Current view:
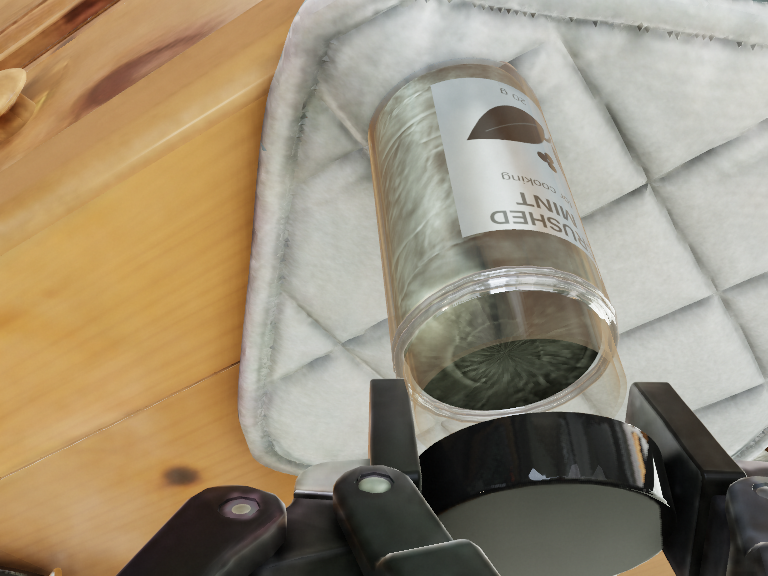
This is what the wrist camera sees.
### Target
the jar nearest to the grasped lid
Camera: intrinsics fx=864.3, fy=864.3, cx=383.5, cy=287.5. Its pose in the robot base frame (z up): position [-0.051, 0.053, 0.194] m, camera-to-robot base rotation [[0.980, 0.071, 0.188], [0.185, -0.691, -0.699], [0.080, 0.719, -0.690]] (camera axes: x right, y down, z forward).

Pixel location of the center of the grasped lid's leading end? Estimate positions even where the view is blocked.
(532, 477)
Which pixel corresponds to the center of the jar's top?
(517, 406)
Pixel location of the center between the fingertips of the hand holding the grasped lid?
(516, 428)
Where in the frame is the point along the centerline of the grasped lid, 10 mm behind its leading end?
(540, 530)
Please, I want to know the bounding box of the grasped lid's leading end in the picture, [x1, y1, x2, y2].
[406, 410, 662, 530]
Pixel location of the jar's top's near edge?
(501, 338)
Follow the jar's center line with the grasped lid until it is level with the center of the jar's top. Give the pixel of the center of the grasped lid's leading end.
(520, 423)
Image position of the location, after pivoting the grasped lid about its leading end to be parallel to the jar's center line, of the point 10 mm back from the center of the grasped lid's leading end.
(544, 528)
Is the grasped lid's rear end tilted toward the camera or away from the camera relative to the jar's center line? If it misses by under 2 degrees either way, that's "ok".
away
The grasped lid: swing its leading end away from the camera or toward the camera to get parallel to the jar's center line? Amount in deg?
3.2 degrees away
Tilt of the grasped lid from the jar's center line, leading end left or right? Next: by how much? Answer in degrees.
4.2 degrees right
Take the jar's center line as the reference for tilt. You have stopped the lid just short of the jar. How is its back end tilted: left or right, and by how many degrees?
Left, 4.2°
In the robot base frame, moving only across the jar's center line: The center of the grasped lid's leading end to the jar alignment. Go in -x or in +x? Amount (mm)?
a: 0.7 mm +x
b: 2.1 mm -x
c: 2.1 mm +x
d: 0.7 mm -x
b
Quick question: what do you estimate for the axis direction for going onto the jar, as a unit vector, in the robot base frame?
[0.00, 0.00, -1.00]
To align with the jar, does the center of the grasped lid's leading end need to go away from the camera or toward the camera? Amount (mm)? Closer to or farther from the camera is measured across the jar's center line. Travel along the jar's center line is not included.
5.5 mm toward
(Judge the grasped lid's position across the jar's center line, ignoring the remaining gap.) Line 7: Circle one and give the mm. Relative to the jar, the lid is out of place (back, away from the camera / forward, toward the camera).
Back, away from the camera, 5.5 mm
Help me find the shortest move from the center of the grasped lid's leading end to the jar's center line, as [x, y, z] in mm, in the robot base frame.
[-2.1, 5.0, 0.0]
